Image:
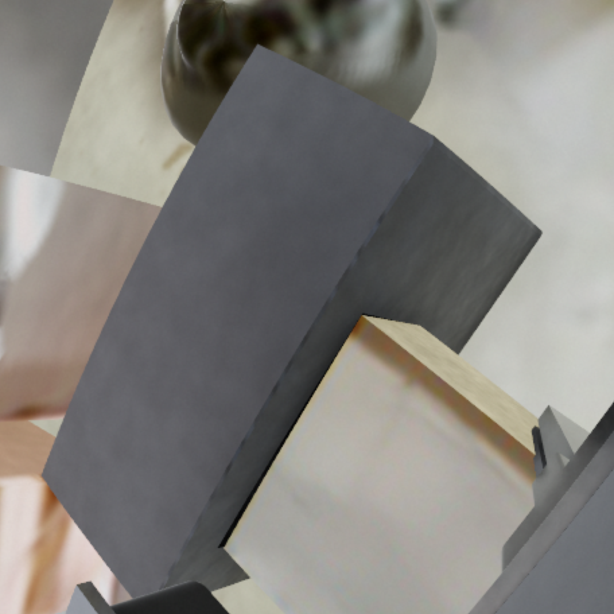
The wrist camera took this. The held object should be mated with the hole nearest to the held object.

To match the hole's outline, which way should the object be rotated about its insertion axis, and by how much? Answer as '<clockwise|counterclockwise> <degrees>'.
clockwise 2
